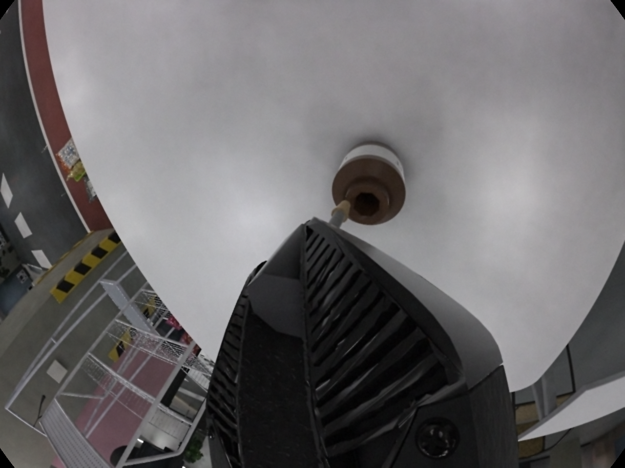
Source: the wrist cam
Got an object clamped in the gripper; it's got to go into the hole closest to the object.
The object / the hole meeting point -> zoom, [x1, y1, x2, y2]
[270, 130, 400, 260]
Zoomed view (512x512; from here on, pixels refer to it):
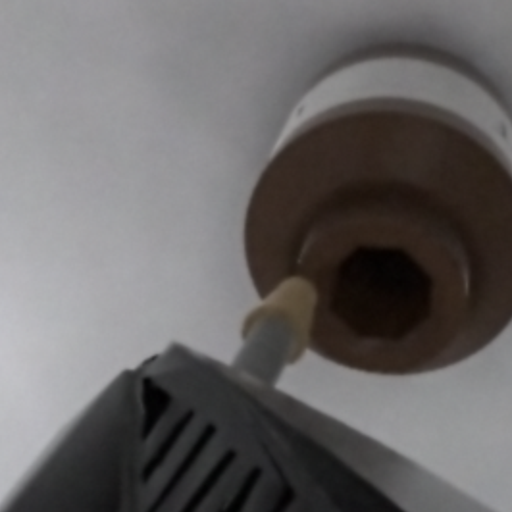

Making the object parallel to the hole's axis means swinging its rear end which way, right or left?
Right

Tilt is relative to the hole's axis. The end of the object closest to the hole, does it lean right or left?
It leans right.
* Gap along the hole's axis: 5.8 mm

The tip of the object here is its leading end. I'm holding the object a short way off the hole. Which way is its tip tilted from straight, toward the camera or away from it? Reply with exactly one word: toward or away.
away

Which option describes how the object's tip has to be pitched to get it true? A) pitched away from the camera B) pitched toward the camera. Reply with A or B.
B
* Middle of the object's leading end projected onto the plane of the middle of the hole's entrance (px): (307, 267)

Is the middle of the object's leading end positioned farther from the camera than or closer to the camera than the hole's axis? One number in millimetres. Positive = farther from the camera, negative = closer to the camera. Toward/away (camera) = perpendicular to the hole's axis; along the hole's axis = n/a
-1.8

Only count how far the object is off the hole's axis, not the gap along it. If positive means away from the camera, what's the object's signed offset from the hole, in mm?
-1.8 mm
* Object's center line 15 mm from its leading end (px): (270, 343)
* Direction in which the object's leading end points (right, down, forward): [0.33, -0.48, 0.81]
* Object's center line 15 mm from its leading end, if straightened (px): (279, 355)
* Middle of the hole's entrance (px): (378, 299)
